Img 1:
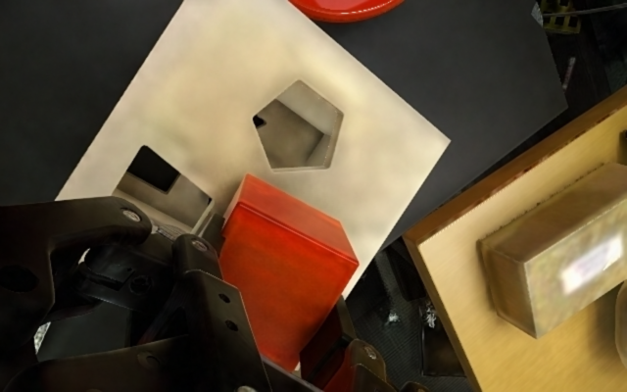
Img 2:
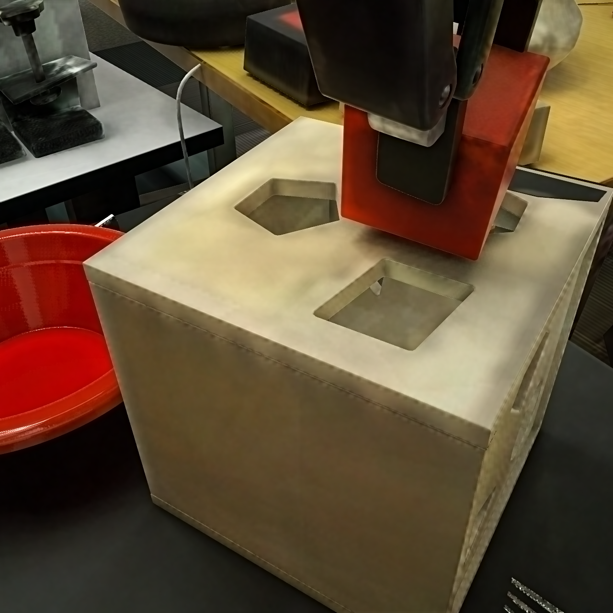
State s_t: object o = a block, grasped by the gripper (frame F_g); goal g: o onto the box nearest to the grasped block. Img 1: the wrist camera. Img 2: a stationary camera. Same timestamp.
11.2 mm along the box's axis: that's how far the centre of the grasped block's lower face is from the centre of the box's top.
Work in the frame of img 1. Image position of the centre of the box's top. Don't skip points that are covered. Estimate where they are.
(265,190)
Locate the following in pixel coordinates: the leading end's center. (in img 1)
(268,244)
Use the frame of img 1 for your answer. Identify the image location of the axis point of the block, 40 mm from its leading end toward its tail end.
(267,285)
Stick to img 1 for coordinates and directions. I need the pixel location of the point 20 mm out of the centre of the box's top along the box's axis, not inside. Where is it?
(277,202)
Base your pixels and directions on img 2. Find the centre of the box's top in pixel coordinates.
(365,222)
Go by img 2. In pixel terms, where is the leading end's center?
(429,194)
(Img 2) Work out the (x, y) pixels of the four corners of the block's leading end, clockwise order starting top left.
(388,135), (514,172), (476,263), (339,217)
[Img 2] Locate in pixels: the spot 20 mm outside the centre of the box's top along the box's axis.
(368,171)
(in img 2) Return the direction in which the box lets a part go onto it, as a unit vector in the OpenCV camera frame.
[0.02, 0.77, 0.63]
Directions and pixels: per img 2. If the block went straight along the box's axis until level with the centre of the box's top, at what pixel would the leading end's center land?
(426,222)
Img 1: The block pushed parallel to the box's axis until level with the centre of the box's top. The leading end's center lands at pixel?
(262,235)
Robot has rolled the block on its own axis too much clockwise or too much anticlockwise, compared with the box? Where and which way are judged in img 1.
anticlockwise
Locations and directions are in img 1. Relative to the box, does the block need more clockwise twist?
Yes.
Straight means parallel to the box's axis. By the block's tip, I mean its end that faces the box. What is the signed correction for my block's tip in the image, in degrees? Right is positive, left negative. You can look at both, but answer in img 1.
-15°
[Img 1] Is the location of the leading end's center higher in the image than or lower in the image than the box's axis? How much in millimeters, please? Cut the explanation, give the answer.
lower, 21.2 mm
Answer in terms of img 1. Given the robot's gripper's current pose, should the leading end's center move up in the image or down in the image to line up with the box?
up
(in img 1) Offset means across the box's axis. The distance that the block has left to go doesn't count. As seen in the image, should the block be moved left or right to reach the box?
Right
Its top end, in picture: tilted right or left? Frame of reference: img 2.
right
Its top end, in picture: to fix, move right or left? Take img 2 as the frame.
left
